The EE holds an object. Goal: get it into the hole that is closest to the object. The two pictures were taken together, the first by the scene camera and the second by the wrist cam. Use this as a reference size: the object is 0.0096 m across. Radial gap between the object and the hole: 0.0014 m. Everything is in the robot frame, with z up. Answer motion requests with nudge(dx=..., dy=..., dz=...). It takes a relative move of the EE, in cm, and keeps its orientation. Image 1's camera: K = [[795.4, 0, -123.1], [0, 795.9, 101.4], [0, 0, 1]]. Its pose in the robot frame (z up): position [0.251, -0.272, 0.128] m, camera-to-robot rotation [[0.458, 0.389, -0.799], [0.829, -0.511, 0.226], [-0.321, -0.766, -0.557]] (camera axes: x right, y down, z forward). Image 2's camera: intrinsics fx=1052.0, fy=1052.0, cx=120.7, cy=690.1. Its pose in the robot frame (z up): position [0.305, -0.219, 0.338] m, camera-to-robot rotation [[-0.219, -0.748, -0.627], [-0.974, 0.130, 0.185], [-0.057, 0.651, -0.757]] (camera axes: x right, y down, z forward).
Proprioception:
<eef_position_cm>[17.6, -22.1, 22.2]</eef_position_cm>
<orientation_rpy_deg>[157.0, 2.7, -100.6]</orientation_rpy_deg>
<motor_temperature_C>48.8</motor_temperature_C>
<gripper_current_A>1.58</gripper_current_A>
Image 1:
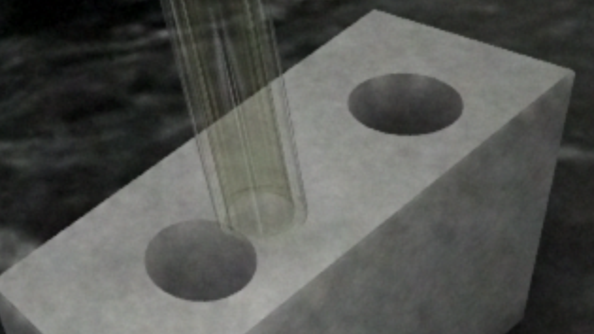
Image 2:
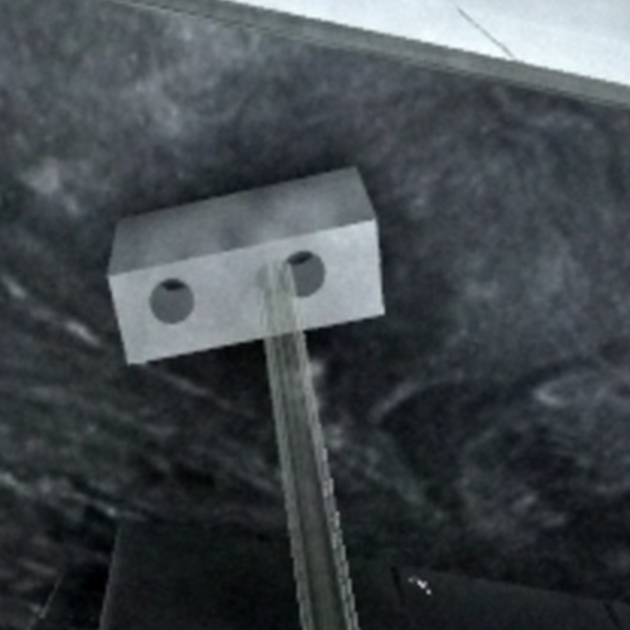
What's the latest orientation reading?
[157.0, 2.7, -100.6]
